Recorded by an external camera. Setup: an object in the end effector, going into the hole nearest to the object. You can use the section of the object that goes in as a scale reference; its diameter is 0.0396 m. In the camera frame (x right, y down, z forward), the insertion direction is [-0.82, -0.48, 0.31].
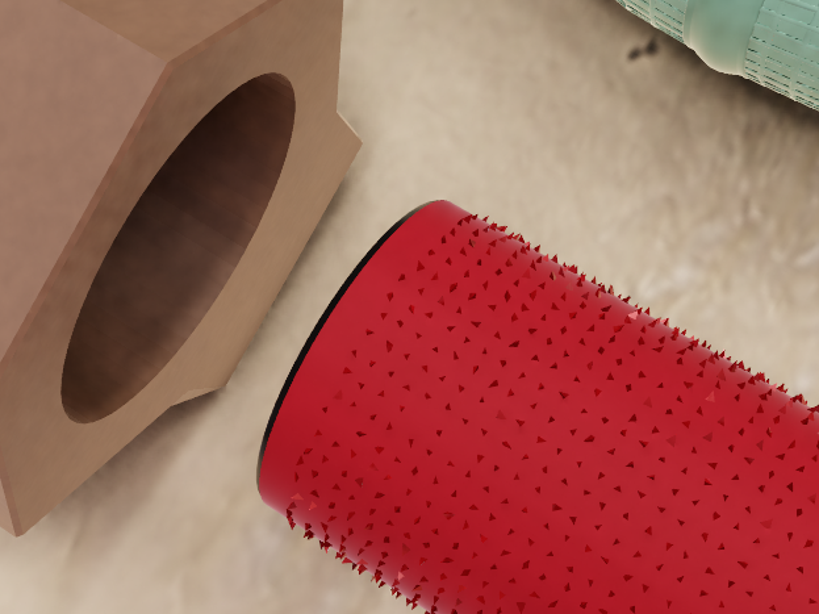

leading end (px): (354, 349)
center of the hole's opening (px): (183, 249)
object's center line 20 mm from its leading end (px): (513, 447)
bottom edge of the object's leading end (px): (262, 501)
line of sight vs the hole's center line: 73°
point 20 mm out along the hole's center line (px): (333, 341)
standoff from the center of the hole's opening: 23.1 mm
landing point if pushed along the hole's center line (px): (178, 242)
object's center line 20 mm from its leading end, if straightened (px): (515, 448)
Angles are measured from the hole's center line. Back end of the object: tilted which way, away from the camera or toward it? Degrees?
Toward the camera, 3°
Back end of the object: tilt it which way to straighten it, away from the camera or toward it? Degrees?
Away from the camera, 3°
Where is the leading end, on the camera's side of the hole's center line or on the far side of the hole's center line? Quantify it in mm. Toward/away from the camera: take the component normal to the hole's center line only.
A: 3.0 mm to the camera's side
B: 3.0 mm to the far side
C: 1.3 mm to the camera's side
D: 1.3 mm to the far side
A
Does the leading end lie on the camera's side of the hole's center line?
yes
